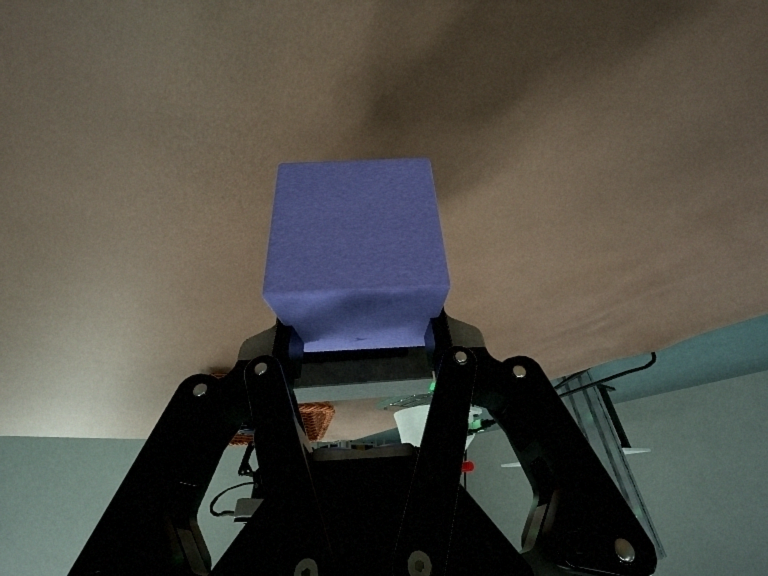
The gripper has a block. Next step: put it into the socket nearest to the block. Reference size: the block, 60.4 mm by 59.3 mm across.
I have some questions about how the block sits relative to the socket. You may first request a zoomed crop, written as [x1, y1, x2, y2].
[250, 190, 580, 520]
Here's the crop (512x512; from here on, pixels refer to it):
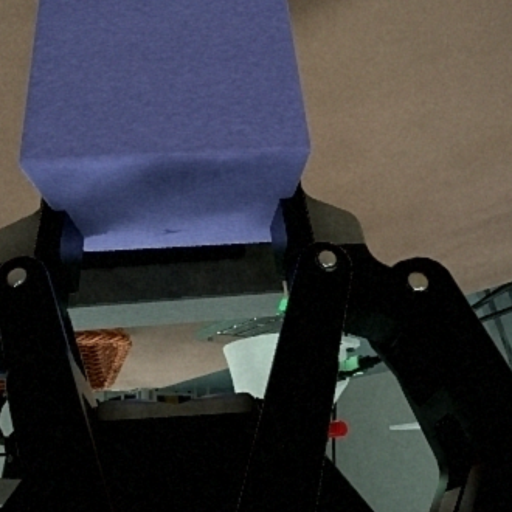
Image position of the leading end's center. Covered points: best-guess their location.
(177, 162)
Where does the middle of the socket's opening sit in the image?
(155, 186)
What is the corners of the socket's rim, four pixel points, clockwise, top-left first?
(78, 126), (230, 116), (246, 257), (67, 270)
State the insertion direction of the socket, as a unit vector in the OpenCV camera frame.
[0.02, 0.53, 0.85]
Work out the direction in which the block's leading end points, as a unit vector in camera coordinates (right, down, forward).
[0.00, 0.45, 0.89]
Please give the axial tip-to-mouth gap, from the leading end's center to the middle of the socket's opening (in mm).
20.7
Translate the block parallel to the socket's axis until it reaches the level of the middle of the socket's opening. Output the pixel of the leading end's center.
(181, 190)
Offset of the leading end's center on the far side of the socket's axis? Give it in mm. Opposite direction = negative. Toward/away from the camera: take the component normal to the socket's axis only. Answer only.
-3.7
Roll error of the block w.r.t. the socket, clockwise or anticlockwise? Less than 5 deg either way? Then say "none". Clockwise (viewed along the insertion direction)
none
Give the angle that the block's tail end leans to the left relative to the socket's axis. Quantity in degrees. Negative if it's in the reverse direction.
-0.2
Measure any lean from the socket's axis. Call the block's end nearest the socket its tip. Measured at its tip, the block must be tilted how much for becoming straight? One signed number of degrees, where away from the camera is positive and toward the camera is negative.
-5.6°
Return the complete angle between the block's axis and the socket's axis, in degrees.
5.6
